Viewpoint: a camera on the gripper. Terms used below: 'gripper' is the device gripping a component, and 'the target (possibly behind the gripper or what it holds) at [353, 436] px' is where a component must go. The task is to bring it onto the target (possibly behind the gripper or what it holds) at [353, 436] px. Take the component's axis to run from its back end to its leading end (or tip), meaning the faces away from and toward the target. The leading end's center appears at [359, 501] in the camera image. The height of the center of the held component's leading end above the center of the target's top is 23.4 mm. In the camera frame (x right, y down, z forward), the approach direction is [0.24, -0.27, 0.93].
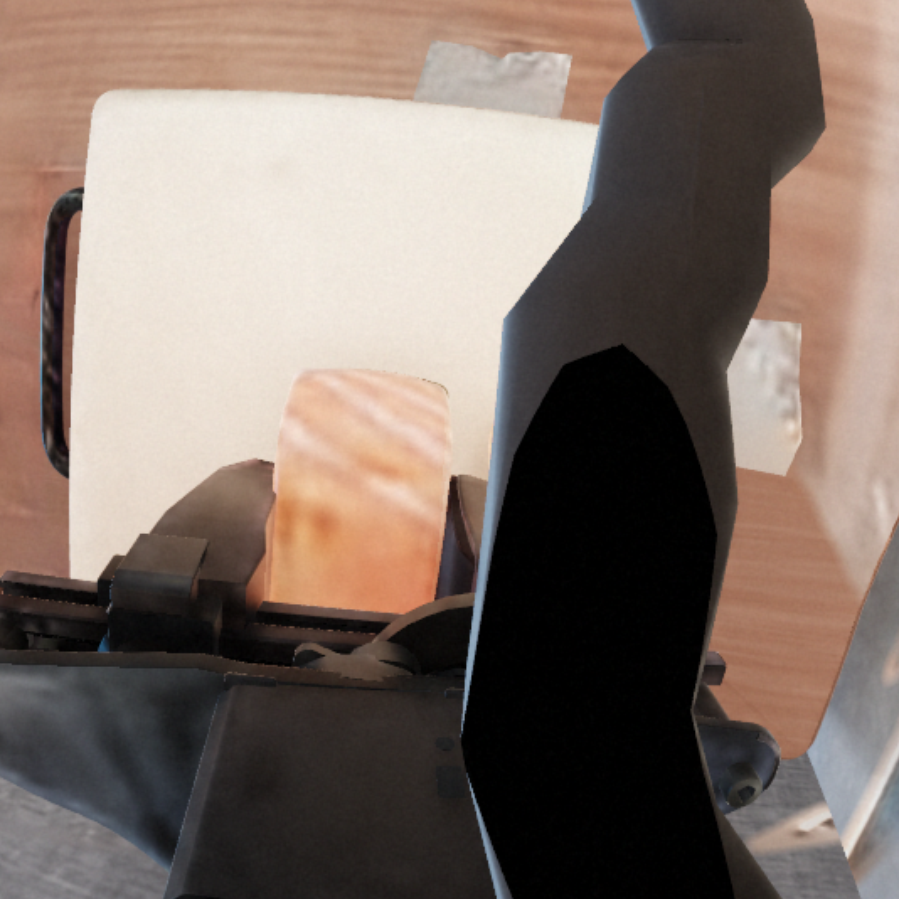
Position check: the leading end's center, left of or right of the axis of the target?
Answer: right
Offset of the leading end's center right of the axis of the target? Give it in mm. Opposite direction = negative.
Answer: 7.1
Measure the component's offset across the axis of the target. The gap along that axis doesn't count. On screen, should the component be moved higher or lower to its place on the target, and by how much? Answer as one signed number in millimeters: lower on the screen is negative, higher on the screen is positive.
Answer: +6.9 mm
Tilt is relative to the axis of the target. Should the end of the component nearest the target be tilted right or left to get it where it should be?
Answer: right
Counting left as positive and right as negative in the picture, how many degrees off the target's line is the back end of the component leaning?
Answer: -12.8°
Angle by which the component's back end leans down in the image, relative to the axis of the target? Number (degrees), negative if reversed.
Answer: -1.3
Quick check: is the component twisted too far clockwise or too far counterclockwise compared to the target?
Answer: counterclockwise
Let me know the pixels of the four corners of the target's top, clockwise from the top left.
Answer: [92, 86], [754, 154], [603, 779], [69, 643]
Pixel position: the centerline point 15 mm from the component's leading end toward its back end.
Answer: [356, 527]
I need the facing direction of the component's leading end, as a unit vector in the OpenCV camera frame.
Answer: [0.02, -0.26, 0.97]
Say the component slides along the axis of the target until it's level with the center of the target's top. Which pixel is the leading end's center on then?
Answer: [385, 469]
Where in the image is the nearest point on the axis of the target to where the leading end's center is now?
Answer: [322, 464]
